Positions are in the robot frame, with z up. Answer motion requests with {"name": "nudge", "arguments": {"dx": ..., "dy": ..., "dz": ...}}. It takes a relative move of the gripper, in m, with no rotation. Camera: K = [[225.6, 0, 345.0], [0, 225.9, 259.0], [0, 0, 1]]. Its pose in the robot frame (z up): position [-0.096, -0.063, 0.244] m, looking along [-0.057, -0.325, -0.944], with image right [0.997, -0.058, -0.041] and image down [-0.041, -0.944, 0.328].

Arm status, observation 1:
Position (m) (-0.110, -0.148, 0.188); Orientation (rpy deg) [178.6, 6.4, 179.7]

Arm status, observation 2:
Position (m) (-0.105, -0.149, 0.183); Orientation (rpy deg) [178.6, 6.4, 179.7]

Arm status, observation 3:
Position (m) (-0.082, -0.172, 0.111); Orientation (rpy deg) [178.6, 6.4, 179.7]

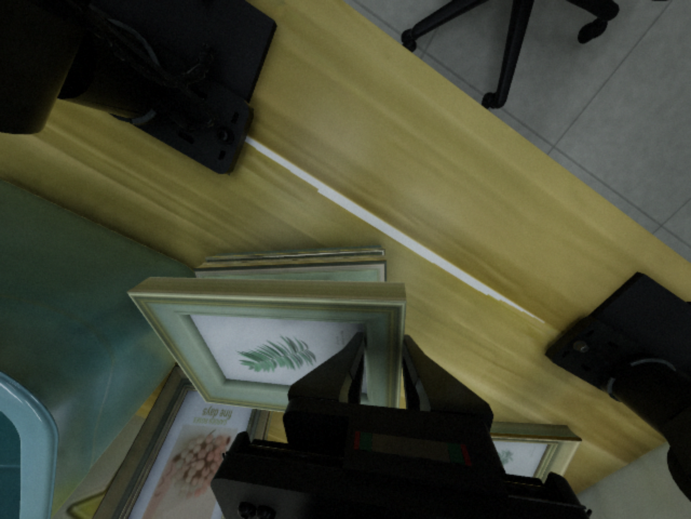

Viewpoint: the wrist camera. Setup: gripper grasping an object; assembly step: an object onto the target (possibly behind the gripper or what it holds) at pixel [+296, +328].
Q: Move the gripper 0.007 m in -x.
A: {"name": "nudge", "arguments": {"dx": -0.007, "dy": 0.000, "dz": 0.000}}
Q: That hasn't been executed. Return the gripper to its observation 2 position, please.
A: {"name": "nudge", "arguments": {"dx": -0.023, "dy": 0.023, "dz": 0.072}}
